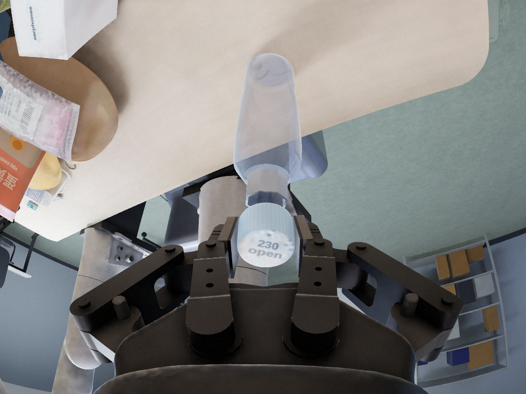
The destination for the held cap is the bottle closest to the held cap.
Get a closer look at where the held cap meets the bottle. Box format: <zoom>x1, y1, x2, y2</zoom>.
<zoom>200, 170, 310, 280</zoom>
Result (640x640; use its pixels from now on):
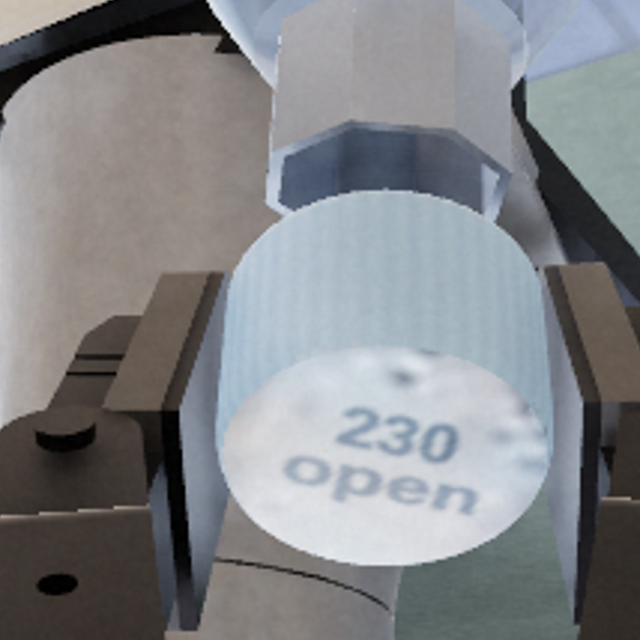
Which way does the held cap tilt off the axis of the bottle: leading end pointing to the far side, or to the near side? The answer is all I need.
Far side
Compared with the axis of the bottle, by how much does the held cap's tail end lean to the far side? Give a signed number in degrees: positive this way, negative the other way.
-22.3
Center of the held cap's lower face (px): (385, 312)
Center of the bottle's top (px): (386, 189)
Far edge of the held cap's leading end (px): (383, 423)
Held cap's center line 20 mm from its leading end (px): (384, 447)
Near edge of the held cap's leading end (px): (387, 184)
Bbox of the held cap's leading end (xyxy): [226, 186, 544, 422]
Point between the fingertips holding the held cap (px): (386, 376)
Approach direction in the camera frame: [0.03, -0.85, 0.53]
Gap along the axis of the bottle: 15 mm
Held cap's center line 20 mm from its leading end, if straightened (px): (380, 488)
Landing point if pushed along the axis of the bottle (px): (388, 189)
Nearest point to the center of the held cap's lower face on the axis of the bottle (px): (383, 312)
